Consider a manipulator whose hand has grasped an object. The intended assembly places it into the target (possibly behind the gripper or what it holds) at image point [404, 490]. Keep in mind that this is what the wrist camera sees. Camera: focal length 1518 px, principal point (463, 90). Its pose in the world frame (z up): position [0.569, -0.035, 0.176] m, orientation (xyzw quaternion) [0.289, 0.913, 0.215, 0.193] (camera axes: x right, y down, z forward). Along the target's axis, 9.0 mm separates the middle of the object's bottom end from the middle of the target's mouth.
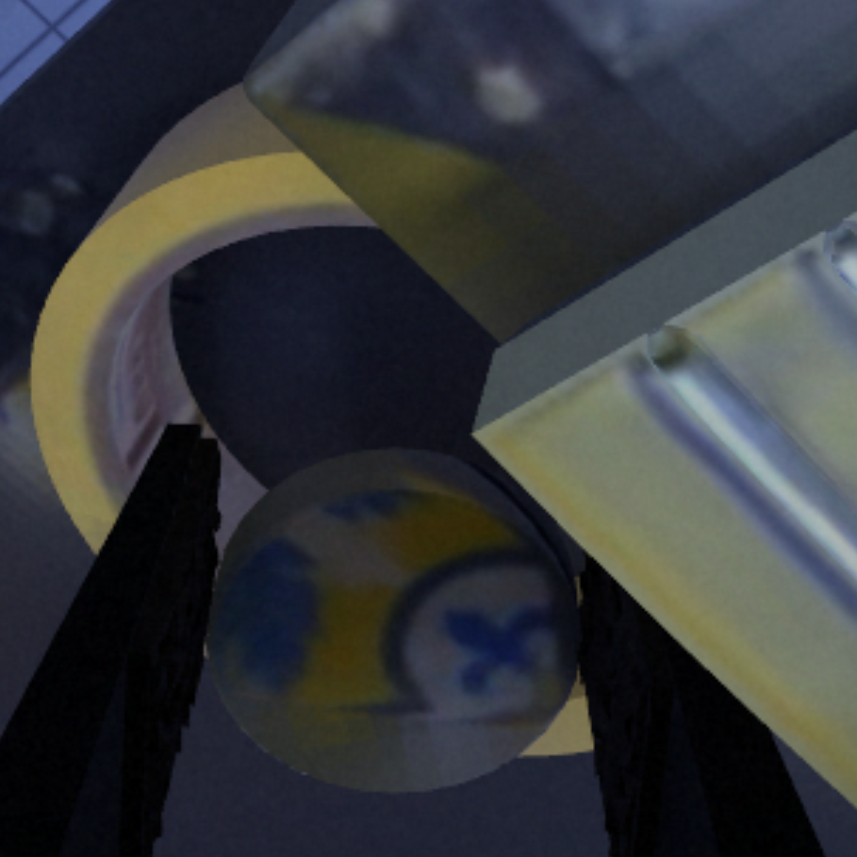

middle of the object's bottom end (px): (396, 591)
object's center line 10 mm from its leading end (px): (394, 647)
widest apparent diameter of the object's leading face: 348 px
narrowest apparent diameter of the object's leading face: 284 px
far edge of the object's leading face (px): (357, 725)
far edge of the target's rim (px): (339, 680)
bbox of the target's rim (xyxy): [104, 226, 732, 707]
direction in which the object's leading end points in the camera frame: [-0.02, -0.35, 0.94]
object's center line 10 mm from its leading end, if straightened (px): (374, 657)
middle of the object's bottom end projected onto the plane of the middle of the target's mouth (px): (415, 536)

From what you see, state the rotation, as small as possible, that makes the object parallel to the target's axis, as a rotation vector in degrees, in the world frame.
[0, 18, 0]

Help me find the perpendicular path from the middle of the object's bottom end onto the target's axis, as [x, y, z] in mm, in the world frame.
[-4.0, -7.0, 0.0]

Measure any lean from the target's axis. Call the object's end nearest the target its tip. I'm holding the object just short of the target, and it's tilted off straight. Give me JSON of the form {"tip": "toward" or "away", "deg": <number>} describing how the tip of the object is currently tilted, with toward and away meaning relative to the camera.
{"tip": "away", "deg": 14}

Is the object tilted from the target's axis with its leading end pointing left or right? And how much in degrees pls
11 degrees left

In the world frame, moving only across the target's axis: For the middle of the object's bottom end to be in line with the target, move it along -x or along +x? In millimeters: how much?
4.0 mm -x

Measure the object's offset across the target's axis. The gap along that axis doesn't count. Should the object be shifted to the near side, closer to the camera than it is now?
Yes

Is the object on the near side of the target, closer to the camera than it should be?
No
